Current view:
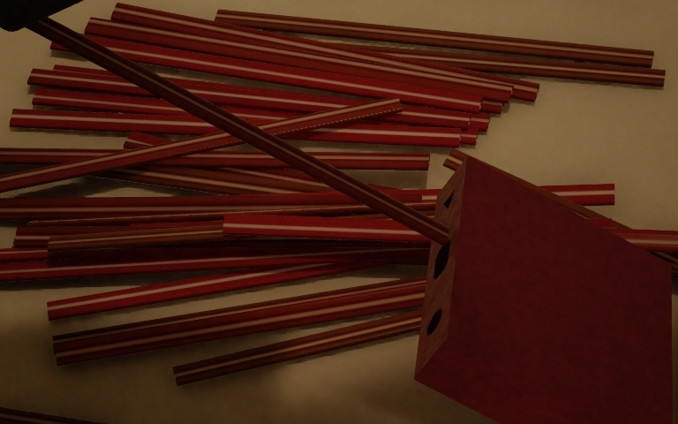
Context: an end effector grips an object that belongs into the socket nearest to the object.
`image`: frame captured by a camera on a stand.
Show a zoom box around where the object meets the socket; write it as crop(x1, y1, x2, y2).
crop(310, 140, 500, 330)
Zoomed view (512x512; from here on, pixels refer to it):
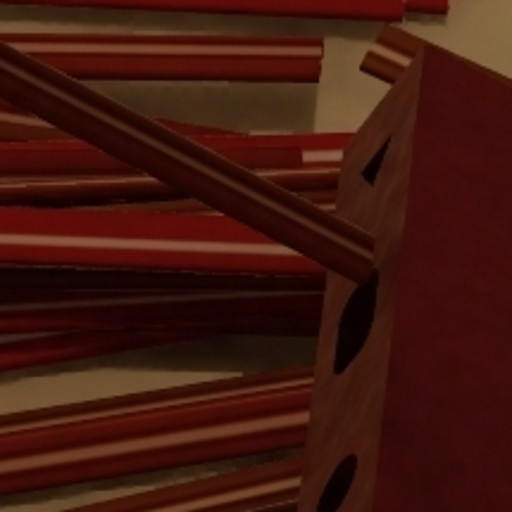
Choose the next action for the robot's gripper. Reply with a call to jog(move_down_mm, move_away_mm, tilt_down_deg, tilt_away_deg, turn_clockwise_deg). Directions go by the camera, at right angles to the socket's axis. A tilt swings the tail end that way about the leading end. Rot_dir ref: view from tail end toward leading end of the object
jog(4.9, 1.7, 0, 0, 0)
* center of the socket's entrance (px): (356, 321)
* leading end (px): (368, 261)
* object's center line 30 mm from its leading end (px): (51, 95)
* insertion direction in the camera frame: [0.86, 0.45, 0.22]
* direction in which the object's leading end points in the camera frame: [0.86, 0.45, 0.23]
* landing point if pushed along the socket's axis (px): (388, 271)
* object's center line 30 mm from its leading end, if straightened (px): (50, 95)
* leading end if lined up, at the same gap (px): (336, 311)
